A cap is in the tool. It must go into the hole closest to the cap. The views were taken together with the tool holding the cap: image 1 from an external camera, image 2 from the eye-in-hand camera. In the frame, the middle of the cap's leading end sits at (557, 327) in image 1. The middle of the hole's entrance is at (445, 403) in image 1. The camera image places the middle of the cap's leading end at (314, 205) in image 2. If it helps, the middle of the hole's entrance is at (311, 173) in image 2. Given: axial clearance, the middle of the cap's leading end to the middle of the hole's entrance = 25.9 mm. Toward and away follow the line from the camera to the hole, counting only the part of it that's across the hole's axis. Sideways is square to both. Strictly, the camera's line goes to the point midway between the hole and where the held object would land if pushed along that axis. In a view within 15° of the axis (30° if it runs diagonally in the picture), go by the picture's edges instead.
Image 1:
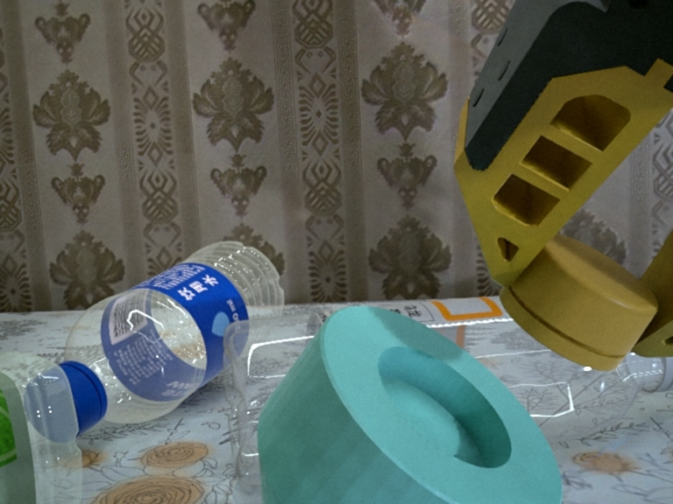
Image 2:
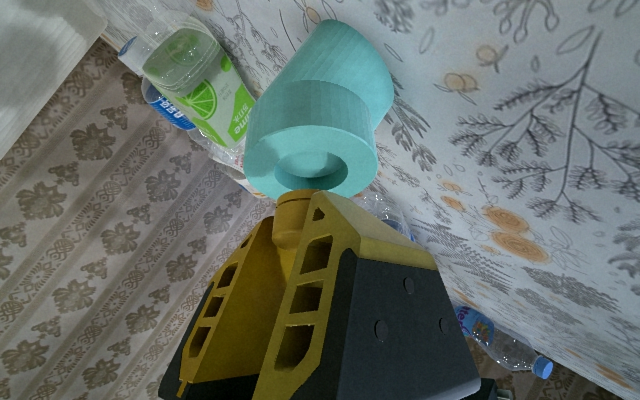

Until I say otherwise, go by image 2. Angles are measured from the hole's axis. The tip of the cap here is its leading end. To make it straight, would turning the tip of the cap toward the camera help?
No
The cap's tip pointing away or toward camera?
toward
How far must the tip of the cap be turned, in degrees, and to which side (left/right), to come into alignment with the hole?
5 degrees, left
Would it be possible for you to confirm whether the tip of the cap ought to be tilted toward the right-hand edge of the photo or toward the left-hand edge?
It ought to be tilted toward the left-hand edge.
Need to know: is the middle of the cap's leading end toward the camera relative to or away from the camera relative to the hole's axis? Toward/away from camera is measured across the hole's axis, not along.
toward
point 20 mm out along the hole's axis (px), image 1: (500, 338)
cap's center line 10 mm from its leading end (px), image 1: (582, 291)
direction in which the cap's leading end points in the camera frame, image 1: [-0.44, 0.82, 0.37]
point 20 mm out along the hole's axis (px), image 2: (311, 210)
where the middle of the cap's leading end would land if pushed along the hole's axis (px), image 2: (313, 154)
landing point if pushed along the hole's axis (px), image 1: (486, 408)
